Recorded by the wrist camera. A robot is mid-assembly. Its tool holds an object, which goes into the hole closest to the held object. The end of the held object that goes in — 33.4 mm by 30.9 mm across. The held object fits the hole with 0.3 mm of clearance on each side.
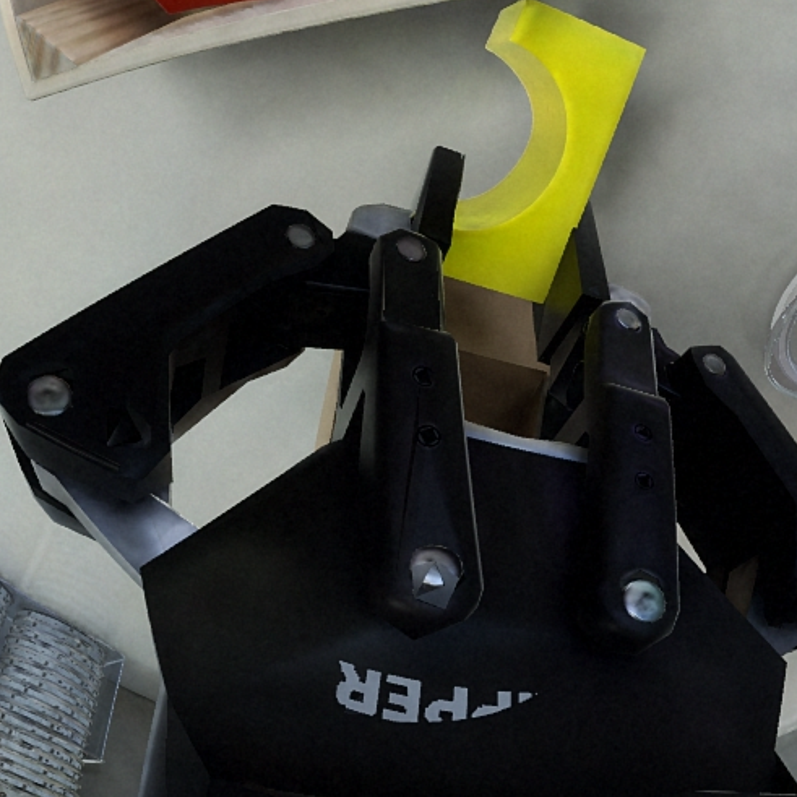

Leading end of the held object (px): (478, 269)
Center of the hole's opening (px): (496, 404)
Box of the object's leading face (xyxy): [415, 235, 541, 305]
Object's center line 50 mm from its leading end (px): (555, 74)
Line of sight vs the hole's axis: 50 degrees
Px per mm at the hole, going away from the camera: 2.7
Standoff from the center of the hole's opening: 22.3 mm
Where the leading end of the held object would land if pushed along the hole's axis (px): (448, 338)
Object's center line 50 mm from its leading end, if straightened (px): (562, 79)
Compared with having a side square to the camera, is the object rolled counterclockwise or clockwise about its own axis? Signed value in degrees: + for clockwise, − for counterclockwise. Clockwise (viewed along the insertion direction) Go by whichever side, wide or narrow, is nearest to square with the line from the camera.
-14
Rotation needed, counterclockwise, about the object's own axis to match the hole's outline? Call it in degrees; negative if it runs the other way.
0
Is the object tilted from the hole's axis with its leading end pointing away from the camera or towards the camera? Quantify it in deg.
Towards, 17 degrees
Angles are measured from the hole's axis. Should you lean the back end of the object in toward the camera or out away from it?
toward
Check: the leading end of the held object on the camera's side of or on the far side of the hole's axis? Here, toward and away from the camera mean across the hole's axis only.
Far side
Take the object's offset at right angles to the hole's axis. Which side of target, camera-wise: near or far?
Far.
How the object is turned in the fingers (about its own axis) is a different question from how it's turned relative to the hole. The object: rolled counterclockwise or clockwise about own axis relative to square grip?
Counterclockwise
